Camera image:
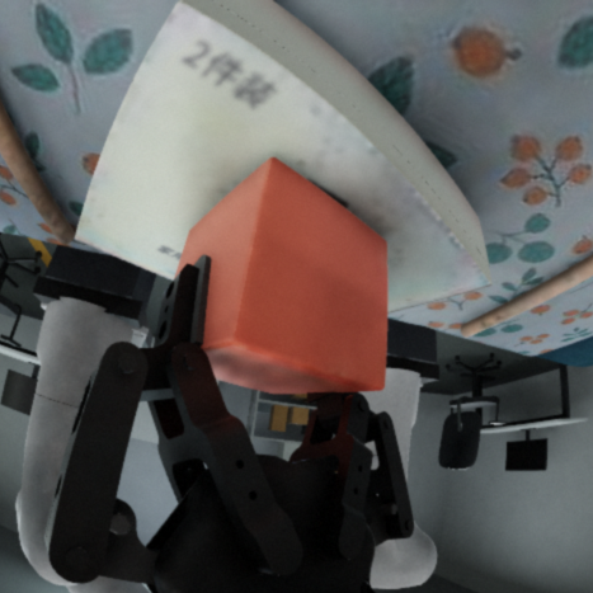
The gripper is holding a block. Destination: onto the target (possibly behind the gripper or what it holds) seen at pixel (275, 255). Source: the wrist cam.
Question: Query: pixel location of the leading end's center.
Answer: (284, 232)
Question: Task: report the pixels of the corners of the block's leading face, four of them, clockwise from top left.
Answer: (189, 229), (272, 153), (388, 240), (291, 280)
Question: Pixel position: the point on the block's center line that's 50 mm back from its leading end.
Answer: (268, 334)
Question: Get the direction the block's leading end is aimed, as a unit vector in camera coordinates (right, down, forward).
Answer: [0.15, -0.91, 0.38]
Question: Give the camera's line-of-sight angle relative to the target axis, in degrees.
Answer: 58.8°
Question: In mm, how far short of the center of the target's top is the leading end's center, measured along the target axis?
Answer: 1 mm
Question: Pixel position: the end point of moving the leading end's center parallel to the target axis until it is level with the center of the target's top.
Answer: (284, 230)
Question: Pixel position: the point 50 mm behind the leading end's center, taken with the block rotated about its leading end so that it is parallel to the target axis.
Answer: (269, 334)
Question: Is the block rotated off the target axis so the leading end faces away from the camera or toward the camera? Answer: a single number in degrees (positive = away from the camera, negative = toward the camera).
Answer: -0.5
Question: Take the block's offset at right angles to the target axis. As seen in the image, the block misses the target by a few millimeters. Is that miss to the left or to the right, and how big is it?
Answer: To the right, 3 mm
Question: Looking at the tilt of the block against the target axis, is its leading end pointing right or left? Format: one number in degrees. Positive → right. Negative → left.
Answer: 0.8
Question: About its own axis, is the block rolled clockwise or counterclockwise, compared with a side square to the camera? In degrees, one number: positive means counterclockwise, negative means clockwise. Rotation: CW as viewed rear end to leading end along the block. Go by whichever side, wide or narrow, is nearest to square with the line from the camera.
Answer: -34.8
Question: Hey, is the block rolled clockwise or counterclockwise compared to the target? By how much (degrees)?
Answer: counterclockwise, 0.4°
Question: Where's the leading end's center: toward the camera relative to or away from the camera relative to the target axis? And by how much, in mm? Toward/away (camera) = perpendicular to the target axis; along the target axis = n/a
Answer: toward, 23 mm
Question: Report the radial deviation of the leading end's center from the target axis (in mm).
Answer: 23 mm
